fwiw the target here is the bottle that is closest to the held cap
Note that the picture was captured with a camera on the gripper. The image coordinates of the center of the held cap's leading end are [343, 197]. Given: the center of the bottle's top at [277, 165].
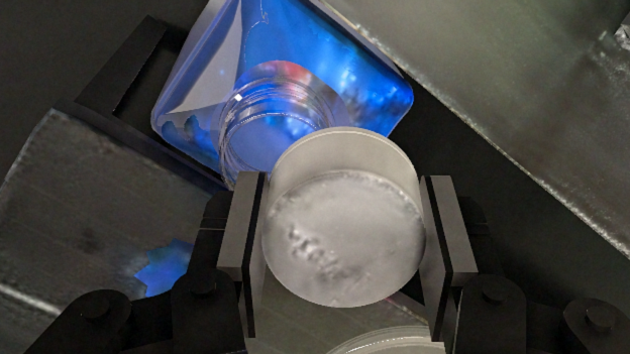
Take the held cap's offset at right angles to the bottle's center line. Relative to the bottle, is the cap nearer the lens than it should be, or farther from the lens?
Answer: Farther

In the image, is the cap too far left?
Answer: No

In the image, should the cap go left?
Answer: Yes

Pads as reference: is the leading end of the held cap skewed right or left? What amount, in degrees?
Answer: 1° right
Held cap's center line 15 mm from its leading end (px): [343, 226]
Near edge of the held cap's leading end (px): [335, 126]
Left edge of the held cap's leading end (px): [268, 203]
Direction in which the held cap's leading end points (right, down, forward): [0.01, -0.52, 0.86]
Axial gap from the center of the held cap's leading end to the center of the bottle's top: 1.8 cm
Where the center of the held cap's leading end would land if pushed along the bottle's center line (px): [336, 168]
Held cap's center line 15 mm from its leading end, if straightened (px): [350, 226]
